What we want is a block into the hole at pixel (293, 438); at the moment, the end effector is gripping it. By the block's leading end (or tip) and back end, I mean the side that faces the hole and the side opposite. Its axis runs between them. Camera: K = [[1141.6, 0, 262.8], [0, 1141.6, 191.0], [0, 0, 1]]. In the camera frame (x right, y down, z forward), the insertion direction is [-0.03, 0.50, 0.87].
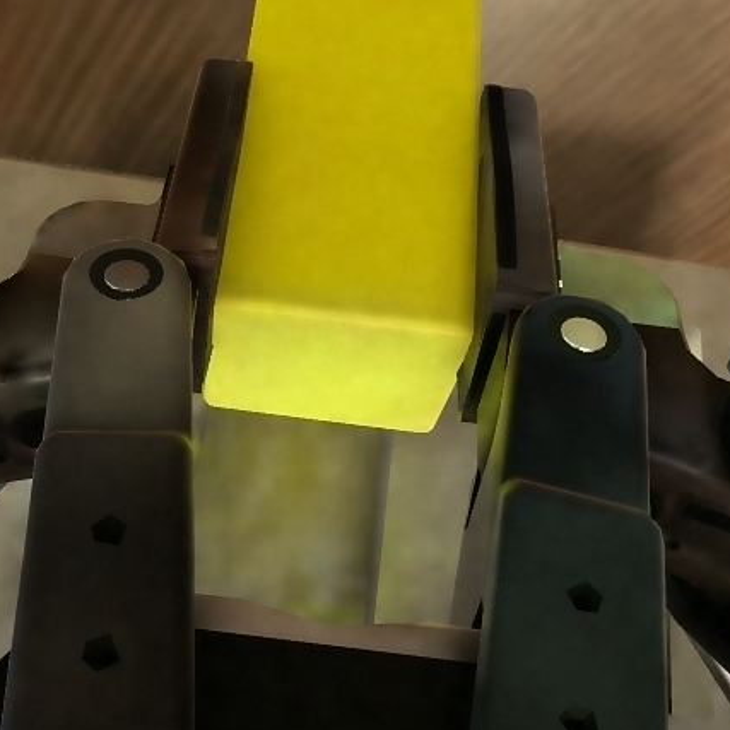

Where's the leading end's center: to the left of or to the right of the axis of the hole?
right

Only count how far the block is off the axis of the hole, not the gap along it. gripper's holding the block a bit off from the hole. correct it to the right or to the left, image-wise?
to the left

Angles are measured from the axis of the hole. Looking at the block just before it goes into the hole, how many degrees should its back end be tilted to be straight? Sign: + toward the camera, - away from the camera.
+4°

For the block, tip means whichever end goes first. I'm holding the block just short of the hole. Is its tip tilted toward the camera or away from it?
Toward the camera.
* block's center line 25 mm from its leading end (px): (355, 122)
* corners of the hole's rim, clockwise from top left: (230, 253), (410, 280), (370, 661), (157, 624)

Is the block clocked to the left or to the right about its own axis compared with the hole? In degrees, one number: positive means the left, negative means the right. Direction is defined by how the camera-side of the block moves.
-3
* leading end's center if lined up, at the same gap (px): (304, 370)

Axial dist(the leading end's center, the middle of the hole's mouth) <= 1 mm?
no
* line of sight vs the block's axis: 32°

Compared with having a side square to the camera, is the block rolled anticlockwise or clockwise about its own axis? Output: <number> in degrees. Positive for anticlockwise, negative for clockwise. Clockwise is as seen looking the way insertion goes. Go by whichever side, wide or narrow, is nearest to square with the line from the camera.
5

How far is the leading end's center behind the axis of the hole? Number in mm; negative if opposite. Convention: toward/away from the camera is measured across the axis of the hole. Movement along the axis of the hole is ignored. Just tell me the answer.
22

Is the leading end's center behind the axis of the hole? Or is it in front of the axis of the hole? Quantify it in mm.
behind, 22 mm
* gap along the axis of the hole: 29 mm
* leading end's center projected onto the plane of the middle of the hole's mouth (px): (320, 311)
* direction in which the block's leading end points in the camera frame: [-0.05, 0.55, 0.83]
